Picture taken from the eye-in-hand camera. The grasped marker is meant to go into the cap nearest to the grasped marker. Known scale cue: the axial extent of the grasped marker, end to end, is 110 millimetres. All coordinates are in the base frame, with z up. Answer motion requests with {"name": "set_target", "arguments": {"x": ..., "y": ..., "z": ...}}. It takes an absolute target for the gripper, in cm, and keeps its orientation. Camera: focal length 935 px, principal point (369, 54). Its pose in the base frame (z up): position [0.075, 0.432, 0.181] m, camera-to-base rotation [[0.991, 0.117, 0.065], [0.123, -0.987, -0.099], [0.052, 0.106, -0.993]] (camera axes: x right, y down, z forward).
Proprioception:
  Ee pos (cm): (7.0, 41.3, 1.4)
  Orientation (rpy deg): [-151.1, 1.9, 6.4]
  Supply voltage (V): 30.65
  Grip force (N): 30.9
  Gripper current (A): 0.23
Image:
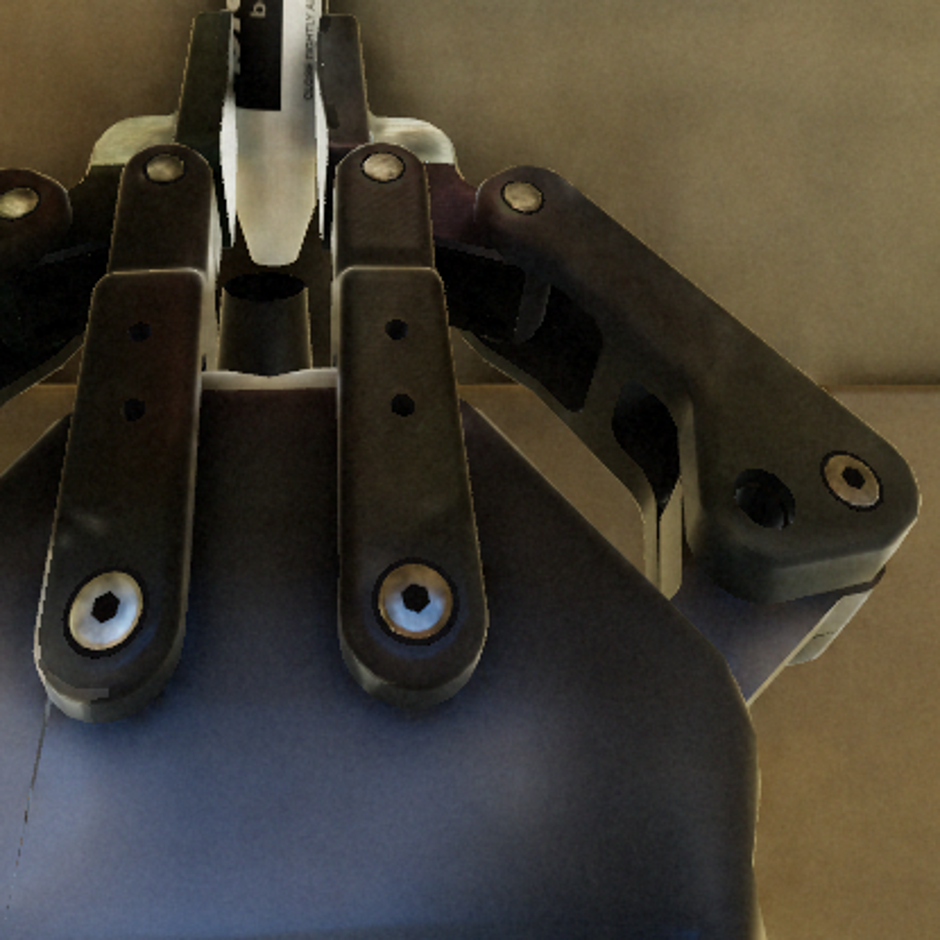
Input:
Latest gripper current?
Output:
0.23 A
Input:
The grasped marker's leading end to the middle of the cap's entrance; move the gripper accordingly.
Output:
{"name": "set_target", "arguments": {"x": 6.9, "y": 40.8, "z": 1.6}}
